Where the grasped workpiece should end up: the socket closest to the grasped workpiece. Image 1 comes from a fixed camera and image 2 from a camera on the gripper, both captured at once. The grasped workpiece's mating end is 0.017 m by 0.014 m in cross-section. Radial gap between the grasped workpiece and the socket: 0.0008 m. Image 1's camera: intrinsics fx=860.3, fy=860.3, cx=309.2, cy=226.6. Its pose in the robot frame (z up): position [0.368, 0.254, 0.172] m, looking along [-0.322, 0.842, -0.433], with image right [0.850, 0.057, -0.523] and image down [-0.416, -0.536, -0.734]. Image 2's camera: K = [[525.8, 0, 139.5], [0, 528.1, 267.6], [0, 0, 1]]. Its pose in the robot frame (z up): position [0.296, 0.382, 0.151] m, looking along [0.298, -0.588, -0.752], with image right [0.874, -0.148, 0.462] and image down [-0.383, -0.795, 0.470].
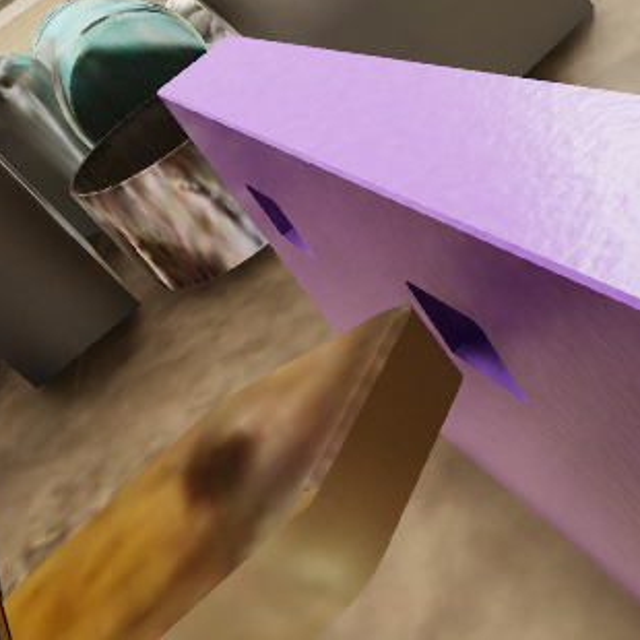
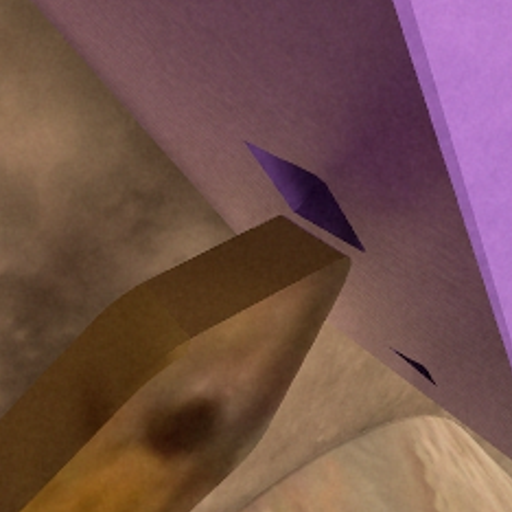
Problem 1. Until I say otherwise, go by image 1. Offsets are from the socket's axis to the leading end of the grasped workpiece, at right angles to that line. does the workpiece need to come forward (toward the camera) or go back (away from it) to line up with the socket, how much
back, 4.4 mm

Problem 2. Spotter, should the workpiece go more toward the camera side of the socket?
No

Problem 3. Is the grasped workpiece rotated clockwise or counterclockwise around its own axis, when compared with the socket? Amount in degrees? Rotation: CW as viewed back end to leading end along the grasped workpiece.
Counterclockwise, 1°

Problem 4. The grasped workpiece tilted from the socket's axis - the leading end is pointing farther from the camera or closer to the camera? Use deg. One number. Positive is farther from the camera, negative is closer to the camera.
-1

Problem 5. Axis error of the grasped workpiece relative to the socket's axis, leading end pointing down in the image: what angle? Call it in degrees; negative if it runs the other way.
-2

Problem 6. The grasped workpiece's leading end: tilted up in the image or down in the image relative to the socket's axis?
Up

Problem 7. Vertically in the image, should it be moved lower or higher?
Lower

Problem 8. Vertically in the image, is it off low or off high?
High

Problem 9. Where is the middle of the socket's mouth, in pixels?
(464, 339)

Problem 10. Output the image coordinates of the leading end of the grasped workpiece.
(435, 336)

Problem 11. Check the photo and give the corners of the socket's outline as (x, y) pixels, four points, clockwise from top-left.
(401, 277), (478, 323), (532, 407), (452, 353)

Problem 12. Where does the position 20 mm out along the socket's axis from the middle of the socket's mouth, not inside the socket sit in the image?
(351, 442)

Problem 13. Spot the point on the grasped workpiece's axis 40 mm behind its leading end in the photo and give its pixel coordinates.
(198, 563)

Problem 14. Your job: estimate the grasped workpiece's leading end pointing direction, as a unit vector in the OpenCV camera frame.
[0.73, -0.66, 0.15]

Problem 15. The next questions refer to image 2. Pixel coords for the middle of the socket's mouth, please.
(305, 198)

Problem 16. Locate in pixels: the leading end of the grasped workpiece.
(318, 237)

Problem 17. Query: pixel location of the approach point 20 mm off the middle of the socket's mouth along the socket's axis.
(210, 302)

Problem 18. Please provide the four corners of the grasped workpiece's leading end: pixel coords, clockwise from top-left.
(281, 209), (350, 253), (359, 267), (291, 223)

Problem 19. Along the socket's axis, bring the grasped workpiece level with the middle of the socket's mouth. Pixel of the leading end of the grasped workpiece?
(335, 218)

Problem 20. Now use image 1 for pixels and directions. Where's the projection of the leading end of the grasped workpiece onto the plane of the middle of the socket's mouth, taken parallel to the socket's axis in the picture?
(454, 318)

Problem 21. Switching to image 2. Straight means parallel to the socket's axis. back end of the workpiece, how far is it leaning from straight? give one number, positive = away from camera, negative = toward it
+2°

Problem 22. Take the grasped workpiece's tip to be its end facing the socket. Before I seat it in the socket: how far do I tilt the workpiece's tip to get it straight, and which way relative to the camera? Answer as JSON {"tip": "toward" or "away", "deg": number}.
{"tip": "away", "deg": 2}
